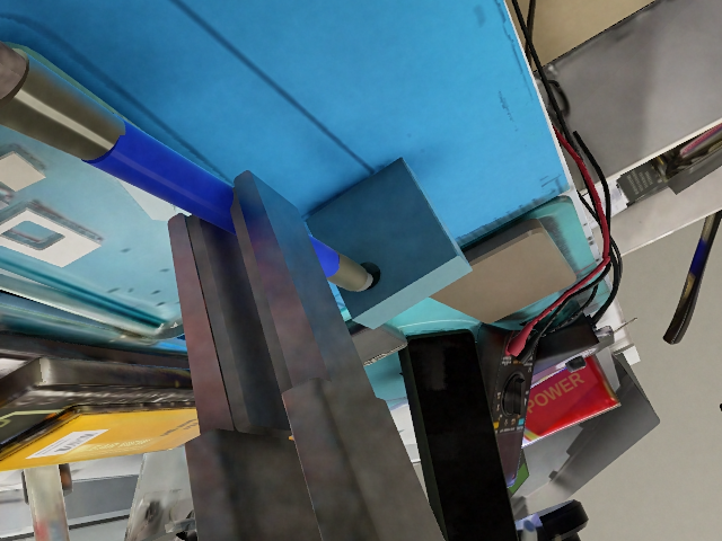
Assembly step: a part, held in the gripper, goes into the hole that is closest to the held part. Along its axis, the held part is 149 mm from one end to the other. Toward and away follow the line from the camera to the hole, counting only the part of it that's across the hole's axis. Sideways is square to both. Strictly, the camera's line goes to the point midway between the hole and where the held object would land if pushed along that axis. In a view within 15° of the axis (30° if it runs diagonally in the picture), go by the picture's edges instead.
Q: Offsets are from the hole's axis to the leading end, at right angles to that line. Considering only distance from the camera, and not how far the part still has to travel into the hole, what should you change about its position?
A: Move it farther from the camera
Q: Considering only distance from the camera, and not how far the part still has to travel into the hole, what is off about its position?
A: It is too close to the camera
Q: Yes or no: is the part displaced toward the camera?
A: Yes
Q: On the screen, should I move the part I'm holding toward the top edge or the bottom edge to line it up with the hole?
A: top
